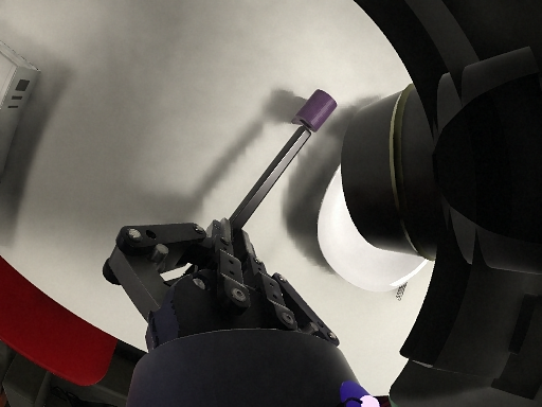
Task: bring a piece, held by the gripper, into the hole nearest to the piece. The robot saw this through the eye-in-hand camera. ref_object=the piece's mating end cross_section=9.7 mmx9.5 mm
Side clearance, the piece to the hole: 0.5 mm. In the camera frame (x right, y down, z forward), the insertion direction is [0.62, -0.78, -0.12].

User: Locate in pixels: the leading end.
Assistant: (307, 128)

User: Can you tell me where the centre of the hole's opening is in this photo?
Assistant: (305, 123)

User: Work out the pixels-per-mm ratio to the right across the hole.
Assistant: 1.2

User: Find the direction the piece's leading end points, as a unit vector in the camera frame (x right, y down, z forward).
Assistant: [0.61, -0.79, -0.06]

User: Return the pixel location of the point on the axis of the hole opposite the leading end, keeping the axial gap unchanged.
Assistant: (302, 127)

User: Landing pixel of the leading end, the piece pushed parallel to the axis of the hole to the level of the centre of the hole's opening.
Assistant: (310, 124)

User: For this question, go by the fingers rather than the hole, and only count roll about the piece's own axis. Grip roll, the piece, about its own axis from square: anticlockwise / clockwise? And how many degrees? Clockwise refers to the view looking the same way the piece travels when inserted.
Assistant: Unclear from this view: probably between 41° clockwise and 0°. I'd look again from closer, or from another side.

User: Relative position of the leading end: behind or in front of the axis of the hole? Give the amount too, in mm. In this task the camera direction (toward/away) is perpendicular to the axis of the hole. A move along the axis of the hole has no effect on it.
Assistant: Can't tell exactly from this view: somewhere between 15.0 mm in front and 2.0 mm behind. A closer look or another angle would help.

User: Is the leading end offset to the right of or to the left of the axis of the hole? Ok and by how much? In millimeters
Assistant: right, 3.3 mm

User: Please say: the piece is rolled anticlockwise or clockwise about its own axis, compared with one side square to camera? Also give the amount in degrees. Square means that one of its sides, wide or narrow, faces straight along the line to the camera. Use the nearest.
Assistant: Can't tell exactly from this view: somewhere between 47° clockwise and 7° clockwise. A closer look or another angle would help.

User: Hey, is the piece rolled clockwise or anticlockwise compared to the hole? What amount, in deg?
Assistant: Unclear from this view: somewhere between 38° clockwise and 3° anticlockwise. I'd look again from closer, or from another side.
